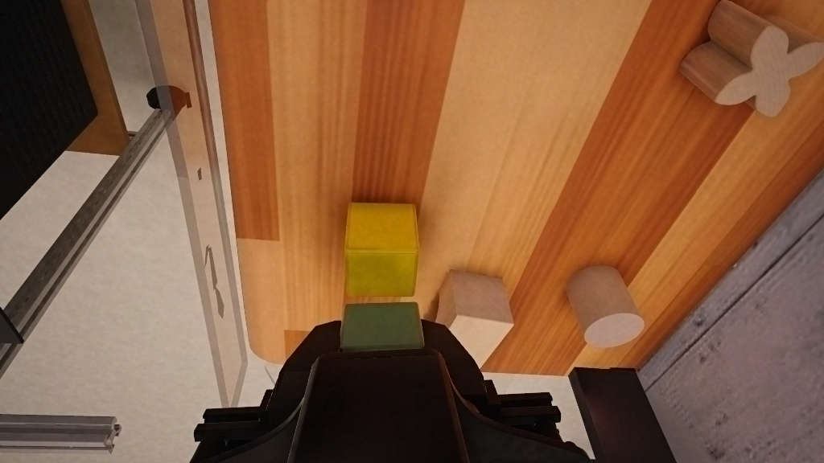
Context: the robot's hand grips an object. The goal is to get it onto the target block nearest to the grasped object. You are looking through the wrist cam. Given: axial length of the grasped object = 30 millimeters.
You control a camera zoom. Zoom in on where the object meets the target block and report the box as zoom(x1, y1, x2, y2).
zoom(270, 180, 470, 380)
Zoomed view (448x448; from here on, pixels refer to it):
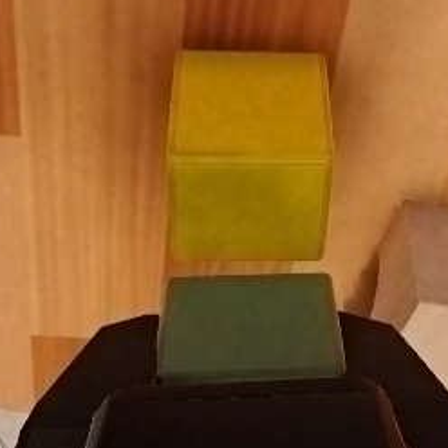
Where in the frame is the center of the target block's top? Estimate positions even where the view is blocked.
[249, 214]
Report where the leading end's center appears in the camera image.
[250, 340]
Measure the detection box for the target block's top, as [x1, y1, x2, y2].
[164, 156, 335, 264]
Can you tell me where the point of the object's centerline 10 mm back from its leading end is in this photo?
[250, 376]
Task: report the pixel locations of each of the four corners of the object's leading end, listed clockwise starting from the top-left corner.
[164, 273], [332, 268], [330, 403], [172, 409]
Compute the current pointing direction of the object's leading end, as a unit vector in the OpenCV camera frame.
[-0.07, -0.38, 0.92]
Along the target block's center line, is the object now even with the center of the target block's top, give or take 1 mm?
no
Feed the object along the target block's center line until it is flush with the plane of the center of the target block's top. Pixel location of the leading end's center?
[250, 259]
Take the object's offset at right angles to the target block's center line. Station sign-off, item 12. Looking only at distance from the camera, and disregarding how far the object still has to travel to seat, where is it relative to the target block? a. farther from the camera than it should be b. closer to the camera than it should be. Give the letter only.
a
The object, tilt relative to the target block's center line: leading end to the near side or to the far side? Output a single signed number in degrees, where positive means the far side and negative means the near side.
+20
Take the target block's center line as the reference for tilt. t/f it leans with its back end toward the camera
true
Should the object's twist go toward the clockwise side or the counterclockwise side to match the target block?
clockwise
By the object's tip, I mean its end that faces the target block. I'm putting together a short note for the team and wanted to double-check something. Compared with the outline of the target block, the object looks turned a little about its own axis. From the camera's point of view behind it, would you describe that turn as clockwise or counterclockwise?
Counterclockwise
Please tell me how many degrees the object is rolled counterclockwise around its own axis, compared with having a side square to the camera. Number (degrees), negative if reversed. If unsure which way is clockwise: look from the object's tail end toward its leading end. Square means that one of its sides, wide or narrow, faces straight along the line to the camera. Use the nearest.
+1
